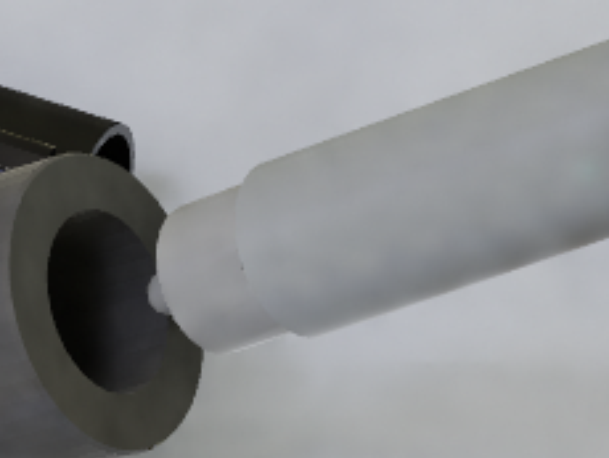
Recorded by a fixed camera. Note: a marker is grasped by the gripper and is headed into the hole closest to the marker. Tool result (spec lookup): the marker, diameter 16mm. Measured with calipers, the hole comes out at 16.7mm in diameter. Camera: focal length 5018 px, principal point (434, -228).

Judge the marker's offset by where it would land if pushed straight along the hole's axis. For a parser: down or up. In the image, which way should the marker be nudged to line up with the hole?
up
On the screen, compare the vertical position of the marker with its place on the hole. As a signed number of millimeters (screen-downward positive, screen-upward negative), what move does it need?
-0.8 mm
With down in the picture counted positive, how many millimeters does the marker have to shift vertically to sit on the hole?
-0.8 mm
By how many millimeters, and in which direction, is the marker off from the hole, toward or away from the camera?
4.4 mm away from the camera
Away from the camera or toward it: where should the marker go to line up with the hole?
Toward it
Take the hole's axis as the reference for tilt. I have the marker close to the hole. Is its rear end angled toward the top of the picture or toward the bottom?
Top
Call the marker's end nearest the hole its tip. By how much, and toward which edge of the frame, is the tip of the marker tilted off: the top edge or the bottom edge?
2° toward the bottom edge
